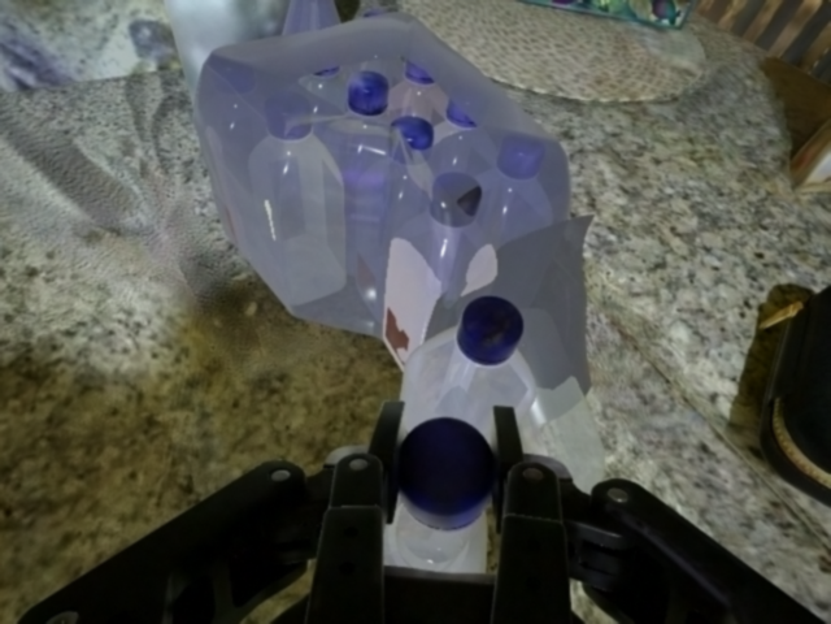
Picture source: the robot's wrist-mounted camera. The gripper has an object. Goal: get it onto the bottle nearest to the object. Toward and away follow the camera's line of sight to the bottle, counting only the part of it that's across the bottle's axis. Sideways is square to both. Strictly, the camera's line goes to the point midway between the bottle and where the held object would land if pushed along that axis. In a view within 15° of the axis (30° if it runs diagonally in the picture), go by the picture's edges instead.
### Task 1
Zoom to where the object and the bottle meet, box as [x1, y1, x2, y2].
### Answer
[360, 400, 540, 580]
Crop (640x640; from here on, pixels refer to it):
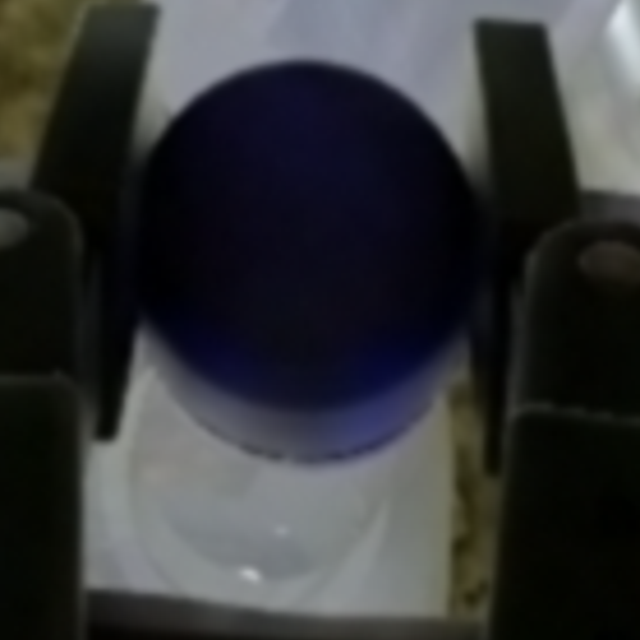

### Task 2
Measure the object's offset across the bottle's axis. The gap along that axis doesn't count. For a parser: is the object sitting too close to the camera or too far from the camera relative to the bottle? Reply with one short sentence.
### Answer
It is too far from the camera.

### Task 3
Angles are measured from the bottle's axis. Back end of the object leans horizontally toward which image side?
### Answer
Left

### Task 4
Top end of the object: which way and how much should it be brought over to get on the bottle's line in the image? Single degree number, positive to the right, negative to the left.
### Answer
9°
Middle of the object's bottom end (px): [303, 293]
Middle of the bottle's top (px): [267, 435]
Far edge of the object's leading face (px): [374, 151]
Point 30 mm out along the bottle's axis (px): [314, 346]
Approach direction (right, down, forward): [-0.10, 0.60, 0.79]
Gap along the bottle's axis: 22.7 mm
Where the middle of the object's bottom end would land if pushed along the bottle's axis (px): [269, 365]
